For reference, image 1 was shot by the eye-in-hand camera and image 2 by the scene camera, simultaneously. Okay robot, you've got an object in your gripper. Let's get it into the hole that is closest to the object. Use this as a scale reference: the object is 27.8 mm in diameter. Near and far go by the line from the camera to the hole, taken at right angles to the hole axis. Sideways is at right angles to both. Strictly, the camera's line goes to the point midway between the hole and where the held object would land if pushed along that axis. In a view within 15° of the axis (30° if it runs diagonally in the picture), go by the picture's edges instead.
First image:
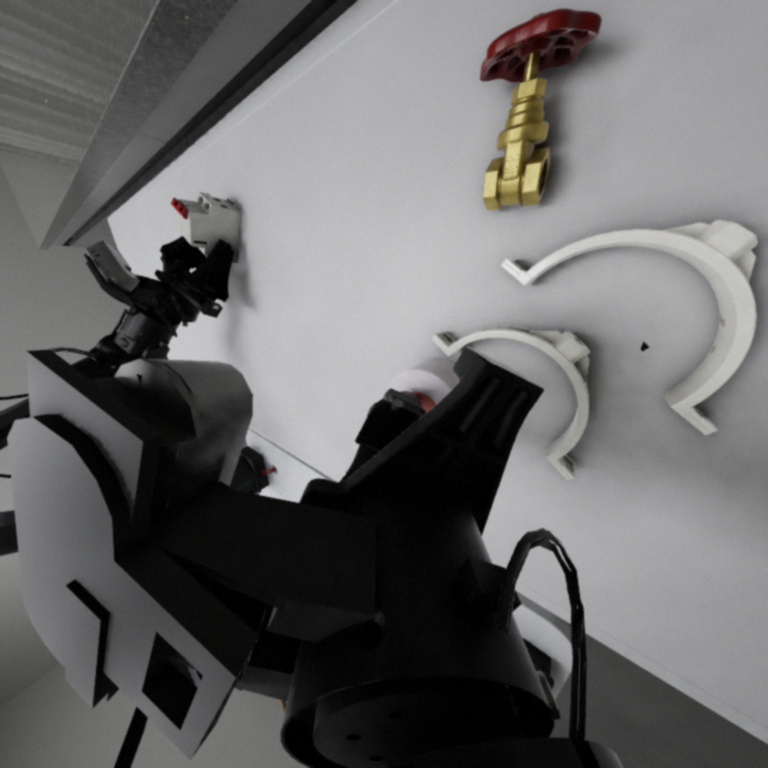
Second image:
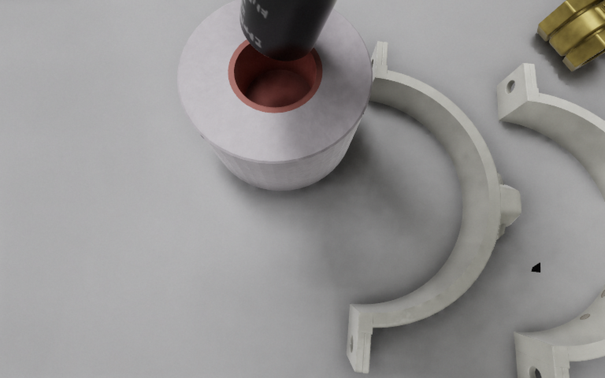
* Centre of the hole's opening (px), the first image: [419, 411]
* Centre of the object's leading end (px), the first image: [406, 406]
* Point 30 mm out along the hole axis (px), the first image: [400, 426]
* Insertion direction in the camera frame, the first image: [0.59, -0.30, 0.75]
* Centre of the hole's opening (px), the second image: [275, 70]
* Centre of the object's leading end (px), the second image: [279, 27]
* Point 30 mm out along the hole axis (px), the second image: [266, 1]
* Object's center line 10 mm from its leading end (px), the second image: [285, 5]
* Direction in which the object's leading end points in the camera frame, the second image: [-0.29, 0.16, 0.94]
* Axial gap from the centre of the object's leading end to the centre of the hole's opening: 11 mm
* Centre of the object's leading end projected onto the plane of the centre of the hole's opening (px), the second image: [281, 49]
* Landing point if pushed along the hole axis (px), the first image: [412, 402]

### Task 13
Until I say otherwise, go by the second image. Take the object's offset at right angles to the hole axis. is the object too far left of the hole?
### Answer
no

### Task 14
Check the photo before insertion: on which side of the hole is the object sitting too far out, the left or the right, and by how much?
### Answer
The right, 3 mm

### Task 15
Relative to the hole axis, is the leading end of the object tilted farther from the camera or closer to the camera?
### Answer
Farther

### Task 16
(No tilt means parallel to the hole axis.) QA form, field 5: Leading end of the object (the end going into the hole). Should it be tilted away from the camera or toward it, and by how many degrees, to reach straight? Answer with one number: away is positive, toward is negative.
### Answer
-6°

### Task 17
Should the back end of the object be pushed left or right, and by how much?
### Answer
Left, 15°

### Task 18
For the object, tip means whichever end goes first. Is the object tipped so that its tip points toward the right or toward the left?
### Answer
Its tip points toward the left.

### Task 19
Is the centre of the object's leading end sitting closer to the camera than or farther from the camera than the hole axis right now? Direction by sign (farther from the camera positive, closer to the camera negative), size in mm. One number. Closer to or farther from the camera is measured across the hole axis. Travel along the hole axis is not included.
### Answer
9

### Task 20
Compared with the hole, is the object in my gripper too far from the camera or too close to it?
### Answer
It's too far from the camera.
